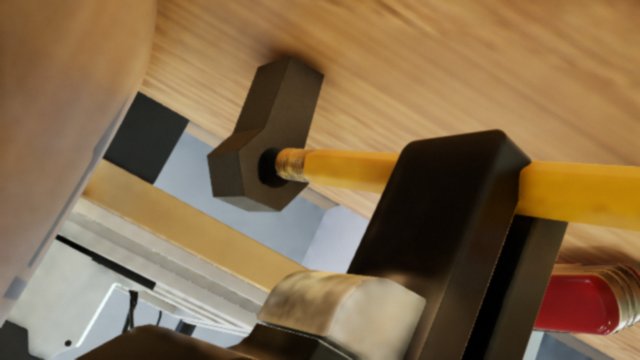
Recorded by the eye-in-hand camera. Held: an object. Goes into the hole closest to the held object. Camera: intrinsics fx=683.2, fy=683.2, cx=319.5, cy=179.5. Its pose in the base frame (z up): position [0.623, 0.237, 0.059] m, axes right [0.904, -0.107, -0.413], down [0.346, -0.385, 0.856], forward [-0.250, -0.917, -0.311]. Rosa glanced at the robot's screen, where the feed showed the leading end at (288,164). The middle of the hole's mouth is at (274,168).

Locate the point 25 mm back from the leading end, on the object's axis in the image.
(346,170)
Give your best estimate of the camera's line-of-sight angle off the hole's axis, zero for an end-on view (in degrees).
30
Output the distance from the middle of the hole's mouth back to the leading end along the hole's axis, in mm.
15
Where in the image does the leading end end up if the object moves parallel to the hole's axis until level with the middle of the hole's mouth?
(257,167)
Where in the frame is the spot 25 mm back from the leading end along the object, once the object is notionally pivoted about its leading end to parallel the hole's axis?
(352,157)
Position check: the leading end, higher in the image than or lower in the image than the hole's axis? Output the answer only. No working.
higher
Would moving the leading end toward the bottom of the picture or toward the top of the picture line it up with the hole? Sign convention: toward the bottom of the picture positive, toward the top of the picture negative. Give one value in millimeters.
1
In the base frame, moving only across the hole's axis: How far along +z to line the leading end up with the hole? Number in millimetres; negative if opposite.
-2
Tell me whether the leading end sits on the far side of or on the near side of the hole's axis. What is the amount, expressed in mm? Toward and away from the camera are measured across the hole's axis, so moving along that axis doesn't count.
5 mm to the near side
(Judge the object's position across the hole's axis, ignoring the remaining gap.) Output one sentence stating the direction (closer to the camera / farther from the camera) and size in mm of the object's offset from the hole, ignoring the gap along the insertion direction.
The object is 5 mm closer to the camera.
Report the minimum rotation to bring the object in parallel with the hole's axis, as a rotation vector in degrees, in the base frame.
[-5, 5, 0]
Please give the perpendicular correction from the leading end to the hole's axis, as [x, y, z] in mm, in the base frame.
[3.1, -3.1, -2.4]
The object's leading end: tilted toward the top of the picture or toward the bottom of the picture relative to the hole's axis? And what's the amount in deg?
5° up
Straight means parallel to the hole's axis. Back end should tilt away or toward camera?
away
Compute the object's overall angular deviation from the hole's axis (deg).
7
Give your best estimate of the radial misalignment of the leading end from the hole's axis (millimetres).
5
